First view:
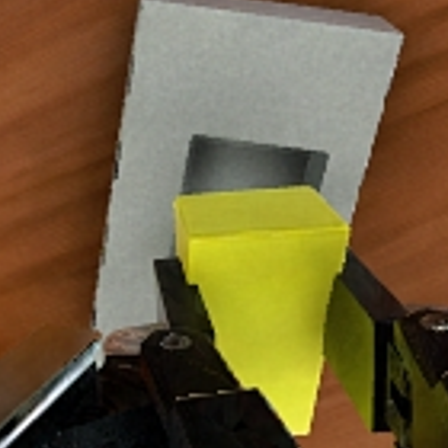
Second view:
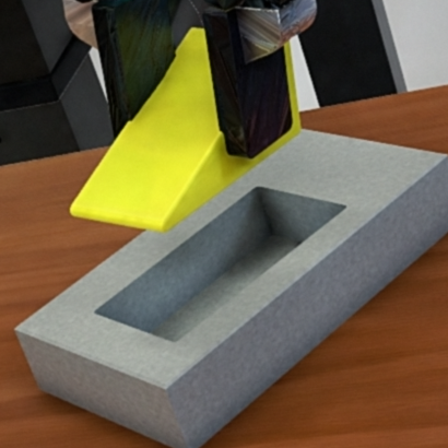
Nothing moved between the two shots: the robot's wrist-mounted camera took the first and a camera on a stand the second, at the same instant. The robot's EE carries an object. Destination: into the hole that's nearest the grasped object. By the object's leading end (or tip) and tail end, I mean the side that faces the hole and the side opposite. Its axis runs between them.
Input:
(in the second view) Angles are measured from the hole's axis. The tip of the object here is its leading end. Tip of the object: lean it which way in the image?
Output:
Right
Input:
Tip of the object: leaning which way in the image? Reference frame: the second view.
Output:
Left
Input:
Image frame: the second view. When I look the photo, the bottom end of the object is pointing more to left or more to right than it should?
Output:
left
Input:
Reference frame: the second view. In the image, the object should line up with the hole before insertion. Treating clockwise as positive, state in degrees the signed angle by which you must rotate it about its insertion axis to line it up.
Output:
+11.5°
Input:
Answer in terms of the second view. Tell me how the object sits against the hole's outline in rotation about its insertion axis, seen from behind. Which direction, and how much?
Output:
Counterclockwise, 11.5 degrees
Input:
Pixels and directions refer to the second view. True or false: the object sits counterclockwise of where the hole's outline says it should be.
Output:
True.
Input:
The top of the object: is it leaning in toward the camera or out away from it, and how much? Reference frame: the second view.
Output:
Out away from the camera, 2.2 degrees
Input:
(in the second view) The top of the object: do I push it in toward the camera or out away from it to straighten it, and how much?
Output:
In toward the camera, 2.2 degrees
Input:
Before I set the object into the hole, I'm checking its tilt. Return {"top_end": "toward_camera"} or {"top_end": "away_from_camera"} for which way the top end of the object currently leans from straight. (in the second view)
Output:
{"top_end": "away_from_camera"}
